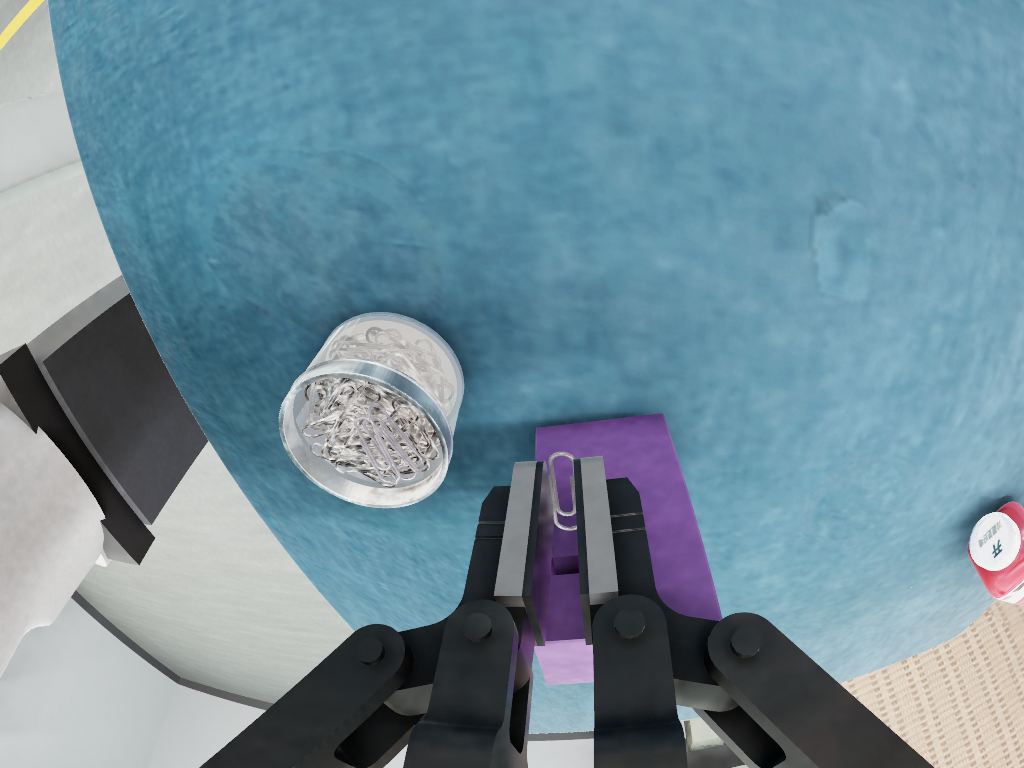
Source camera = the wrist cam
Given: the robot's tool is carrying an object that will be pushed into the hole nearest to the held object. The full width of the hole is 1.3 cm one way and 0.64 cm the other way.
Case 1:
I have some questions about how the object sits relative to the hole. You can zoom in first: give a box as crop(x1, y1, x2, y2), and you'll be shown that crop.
crop(470, 440, 640, 610)
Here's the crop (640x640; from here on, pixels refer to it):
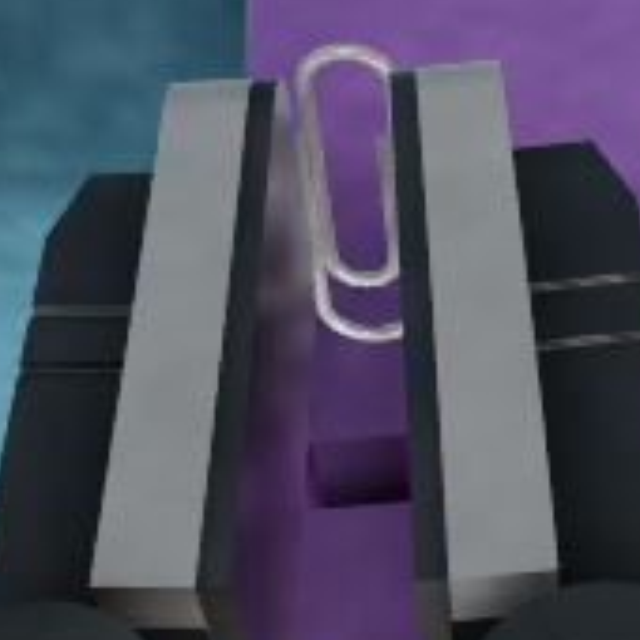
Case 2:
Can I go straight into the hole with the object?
No. Turn the object 8.1° counterclockwise, as seen from its rear end. Then push it straight in.
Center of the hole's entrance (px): [384, 469]
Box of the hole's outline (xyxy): [300, 428, 470, 510]
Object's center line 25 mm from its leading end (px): [341, 91]
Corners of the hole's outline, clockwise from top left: [300, 443], [464, 428], [470, 495], [301, 510]
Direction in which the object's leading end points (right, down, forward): [0.16, 0.82, 0.55]
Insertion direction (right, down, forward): [0.17, 0.82, 0.55]
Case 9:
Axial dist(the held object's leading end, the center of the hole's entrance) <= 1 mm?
No
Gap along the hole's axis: 16.2 mm
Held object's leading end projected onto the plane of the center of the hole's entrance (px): [391, 461]
